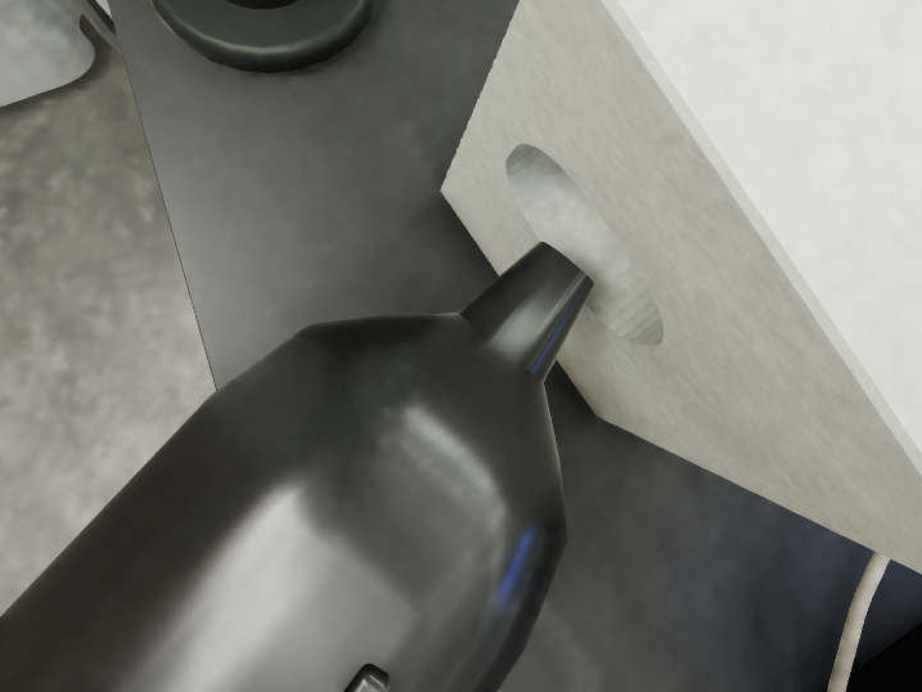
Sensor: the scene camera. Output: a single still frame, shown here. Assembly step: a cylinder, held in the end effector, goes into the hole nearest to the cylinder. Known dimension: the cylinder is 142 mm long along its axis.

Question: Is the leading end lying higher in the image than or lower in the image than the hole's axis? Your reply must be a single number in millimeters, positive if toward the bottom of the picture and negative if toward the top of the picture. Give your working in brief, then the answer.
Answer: Leading end at (565,263), hole at (577,248)
Gap along the axis ≈ 2.7 mm
Pushed straight in, it lands at (581,252)
Its miss has a component of 5.1 px toward the bottom of the picture
Scale that way ≈ 7.26 px/mm
Offset = 5.1 / 7.26 = 0.7 mm
So: 0.7

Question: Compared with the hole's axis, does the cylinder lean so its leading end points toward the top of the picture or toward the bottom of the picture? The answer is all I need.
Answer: up

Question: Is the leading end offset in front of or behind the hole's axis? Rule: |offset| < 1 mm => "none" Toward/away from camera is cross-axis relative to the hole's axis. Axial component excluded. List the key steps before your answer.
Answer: Leading end at (565,263), hole at (577,248)
Gap along the axis ≈ 2.7 mm
Pushed straight in, it lands at (581,252)
Its miss has a component of 0.6 px toward the viewer
Scale that way ≈ 2.02 px/mm
Offset = 0.6 / 2.02 = 0.3 mm
So: none
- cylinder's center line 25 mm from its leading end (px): (443,418)
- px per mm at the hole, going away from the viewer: 2.0
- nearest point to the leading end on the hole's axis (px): (562,260)
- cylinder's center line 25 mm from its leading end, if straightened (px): (406,379)
